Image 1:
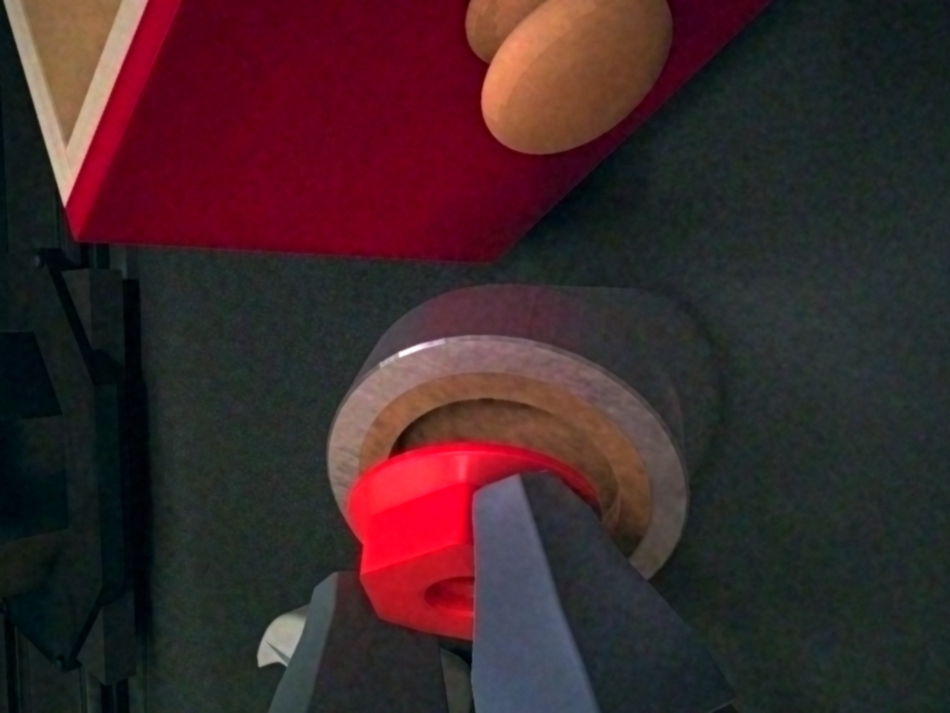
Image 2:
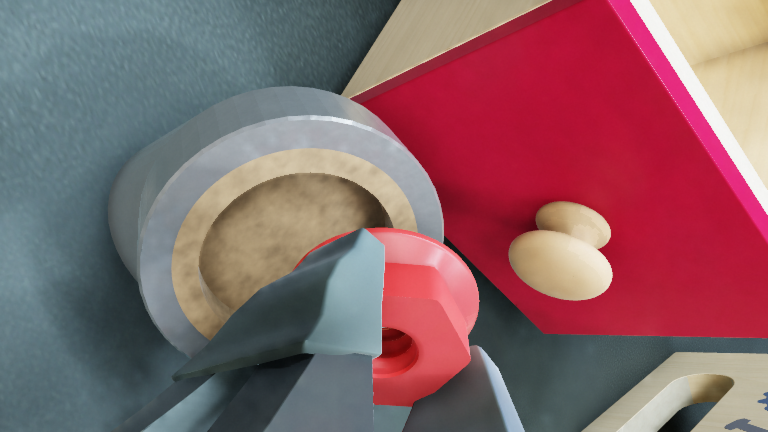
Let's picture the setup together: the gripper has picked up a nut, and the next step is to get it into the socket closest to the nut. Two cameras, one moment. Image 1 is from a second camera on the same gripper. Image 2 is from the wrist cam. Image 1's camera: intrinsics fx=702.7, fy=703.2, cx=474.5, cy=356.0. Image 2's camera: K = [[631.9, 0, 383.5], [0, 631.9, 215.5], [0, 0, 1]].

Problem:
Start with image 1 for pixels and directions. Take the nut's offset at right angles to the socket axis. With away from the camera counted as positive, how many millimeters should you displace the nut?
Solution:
11 mm
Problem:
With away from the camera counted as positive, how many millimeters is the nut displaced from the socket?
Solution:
-11 mm
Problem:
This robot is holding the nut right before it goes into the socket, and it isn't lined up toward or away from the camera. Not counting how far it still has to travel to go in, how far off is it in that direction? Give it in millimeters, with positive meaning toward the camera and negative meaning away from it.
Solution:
+11 mm
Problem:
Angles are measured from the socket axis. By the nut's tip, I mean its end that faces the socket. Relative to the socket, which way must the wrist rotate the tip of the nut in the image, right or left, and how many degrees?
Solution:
Right, 12 degrees
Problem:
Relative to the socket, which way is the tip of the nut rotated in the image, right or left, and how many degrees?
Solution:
Left, 12 degrees
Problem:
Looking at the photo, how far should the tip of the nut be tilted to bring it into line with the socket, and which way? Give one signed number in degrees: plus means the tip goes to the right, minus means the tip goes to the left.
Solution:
12°
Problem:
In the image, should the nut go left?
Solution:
No
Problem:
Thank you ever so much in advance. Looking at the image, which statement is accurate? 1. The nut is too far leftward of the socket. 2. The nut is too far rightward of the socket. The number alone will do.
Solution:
1
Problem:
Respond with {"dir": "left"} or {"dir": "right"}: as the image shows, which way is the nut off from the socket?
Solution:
{"dir": "left"}
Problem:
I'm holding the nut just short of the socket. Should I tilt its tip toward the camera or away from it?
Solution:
Away from the camera.
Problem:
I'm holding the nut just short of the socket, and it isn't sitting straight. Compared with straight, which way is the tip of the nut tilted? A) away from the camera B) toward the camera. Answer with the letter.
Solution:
B
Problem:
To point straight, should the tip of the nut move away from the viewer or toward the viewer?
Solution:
away
